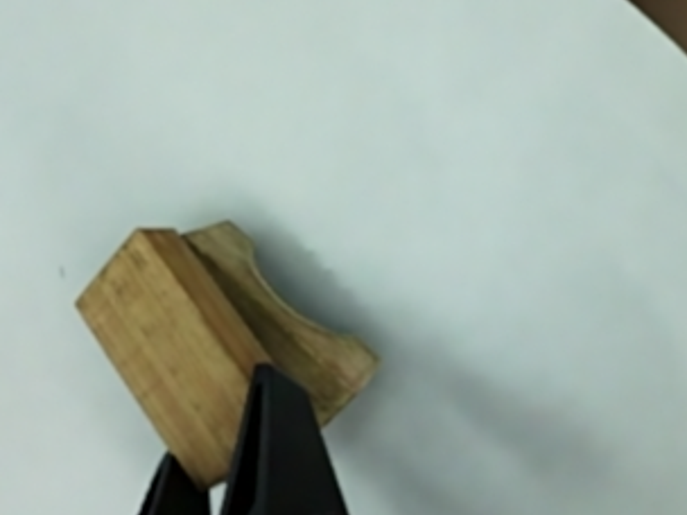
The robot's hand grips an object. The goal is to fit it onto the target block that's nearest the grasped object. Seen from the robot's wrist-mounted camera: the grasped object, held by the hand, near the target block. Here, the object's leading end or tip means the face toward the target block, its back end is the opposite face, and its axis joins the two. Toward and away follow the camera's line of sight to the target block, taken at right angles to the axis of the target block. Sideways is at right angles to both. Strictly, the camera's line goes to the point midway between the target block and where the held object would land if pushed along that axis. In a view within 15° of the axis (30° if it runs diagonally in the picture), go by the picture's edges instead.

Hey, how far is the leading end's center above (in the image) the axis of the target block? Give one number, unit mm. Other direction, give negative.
+3.7

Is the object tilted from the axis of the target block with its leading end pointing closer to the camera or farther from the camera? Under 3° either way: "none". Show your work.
Leading end at [204, 352]
10 mm back along its center line: [180, 357]
If it were straight, that would be at [185, 364]
The difference has a component of 0.5 px farther from the camera
At about 3.44 px/mm, that's 0.5 / 3.44 = 0.1 mm
Its back end leans asin(0.1 / 10) = 1° that way, so its leading end points closer to the camera
Answer: none

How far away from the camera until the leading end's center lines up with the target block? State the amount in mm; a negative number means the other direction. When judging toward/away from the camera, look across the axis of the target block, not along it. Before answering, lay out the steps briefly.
Leading end at [204, 352], target block at [234, 350]
Gap along the axis ≈ 5.8 mm
Pushed straight on, it lands at [214, 346]
Its miss has a component of 14.8 px farther from the camera
Scale that way ≈ 3.34 px/mm
Offset = 14.8 / 3.34 = 4.4 mm
Answer: -4.4

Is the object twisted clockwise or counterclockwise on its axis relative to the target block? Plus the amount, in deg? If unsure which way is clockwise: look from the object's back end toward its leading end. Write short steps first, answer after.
Across its leading end, its midline runs from [142, 263] to [271, 449]
Matched to the target block, that would run from [134, 272] to [280, 441]
So it's rolled about 7° clockwise
Answer: 7° clockwise

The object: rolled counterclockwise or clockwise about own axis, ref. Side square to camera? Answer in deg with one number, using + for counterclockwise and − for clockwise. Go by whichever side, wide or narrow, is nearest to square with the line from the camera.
+27

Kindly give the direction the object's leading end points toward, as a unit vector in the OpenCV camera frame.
[0.54, -0.17, 0.83]

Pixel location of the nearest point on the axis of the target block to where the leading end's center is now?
[224, 357]
